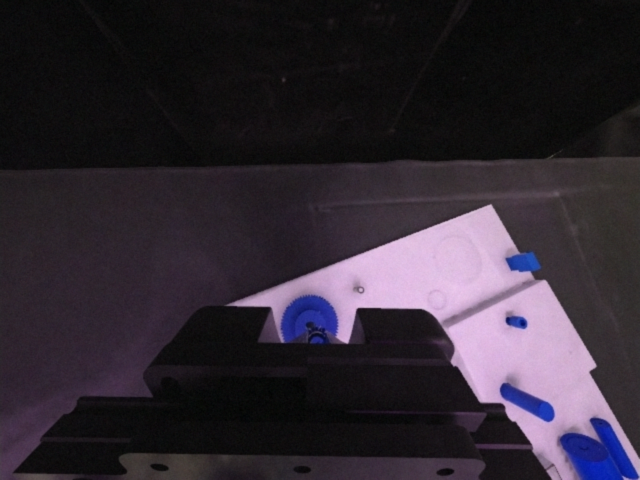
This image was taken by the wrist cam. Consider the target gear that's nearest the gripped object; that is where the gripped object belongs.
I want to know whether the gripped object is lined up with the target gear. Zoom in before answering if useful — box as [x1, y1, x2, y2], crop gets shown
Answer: [280, 280, 380, 380]
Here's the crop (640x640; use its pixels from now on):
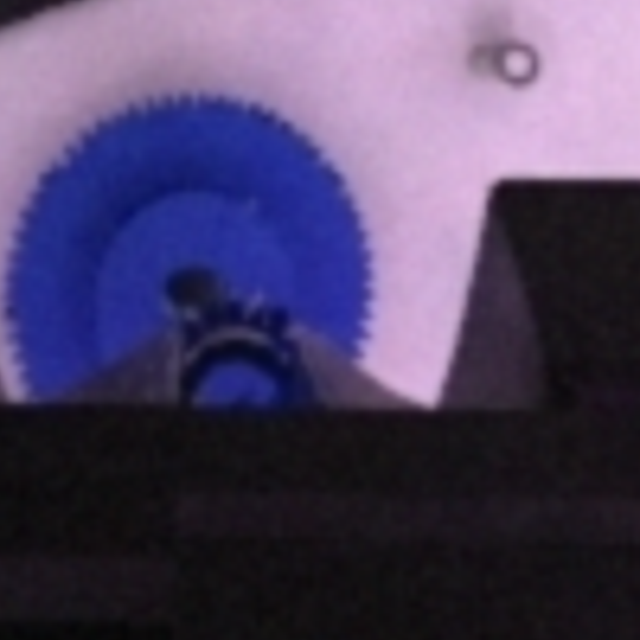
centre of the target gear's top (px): (195, 298)
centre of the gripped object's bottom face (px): (235, 381)
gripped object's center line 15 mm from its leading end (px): (236, 402)
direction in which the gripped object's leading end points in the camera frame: [-0.03, 0.31, 0.95]
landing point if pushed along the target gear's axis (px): (215, 324)

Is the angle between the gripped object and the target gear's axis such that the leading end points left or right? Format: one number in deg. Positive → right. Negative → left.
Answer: 4

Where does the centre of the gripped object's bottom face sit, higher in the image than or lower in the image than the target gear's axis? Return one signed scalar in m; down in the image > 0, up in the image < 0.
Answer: 0.004

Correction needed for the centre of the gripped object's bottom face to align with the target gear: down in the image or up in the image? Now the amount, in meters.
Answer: up, 0.004 m

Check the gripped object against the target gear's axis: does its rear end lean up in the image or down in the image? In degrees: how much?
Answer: up, 4°
